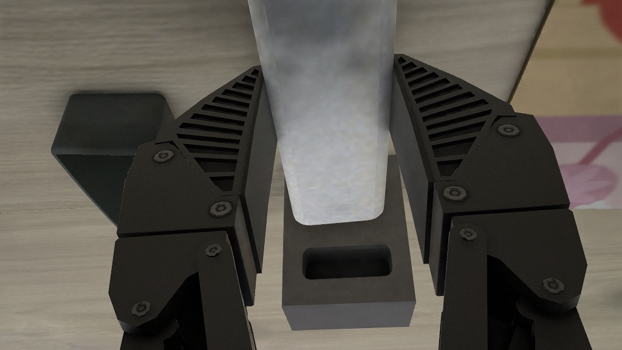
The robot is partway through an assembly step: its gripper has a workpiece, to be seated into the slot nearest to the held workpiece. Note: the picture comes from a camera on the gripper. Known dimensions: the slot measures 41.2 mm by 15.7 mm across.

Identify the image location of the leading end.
x=338, y=213

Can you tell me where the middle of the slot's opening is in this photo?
x=346, y=261

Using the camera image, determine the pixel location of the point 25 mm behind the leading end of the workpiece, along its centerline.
x=335, y=179

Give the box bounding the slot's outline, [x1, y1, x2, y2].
[302, 244, 393, 279]

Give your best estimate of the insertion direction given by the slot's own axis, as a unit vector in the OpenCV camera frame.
[0.09, 0.53, 0.84]

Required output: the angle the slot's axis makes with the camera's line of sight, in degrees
22

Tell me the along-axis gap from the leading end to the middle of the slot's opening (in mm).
20.8

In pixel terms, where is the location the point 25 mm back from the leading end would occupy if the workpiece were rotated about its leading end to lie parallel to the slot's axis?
x=335, y=184

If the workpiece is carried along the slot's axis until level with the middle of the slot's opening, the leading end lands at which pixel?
x=339, y=233

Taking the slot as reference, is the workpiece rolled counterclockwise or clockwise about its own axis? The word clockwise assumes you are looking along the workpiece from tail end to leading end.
counterclockwise

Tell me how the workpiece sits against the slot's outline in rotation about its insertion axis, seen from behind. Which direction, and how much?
Counterclockwise, 2 degrees

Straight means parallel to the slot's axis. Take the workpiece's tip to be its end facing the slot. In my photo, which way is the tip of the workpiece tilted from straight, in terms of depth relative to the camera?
Toward the camera

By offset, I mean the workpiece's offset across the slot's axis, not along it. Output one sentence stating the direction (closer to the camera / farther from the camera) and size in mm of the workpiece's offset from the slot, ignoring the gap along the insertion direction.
The workpiece is 14.4 mm farther from the camera.

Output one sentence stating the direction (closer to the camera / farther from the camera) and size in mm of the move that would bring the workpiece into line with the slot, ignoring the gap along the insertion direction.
Move it 14.4 mm closer to the camera.
